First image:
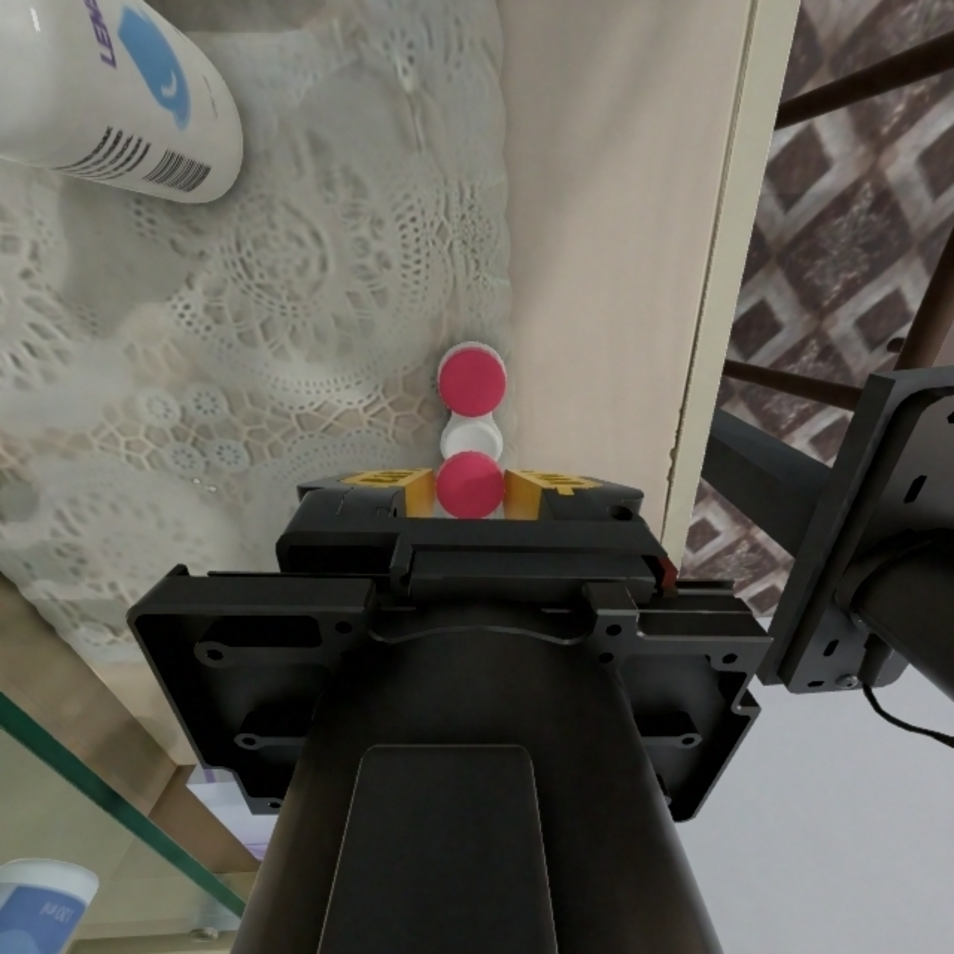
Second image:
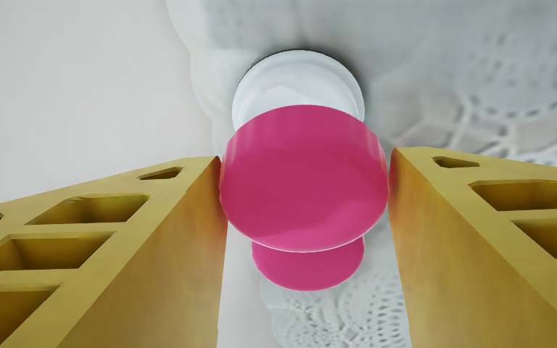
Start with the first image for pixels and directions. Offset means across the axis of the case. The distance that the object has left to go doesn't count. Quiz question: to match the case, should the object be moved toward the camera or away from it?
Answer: Toward it
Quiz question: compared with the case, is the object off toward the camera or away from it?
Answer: Away from it
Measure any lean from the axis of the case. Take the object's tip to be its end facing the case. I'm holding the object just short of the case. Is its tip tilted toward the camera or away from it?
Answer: Away from the camera.
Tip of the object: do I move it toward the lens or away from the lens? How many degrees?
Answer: Toward the lens, 8°
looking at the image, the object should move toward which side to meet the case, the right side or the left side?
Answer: the right side
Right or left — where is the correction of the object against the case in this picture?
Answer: Right
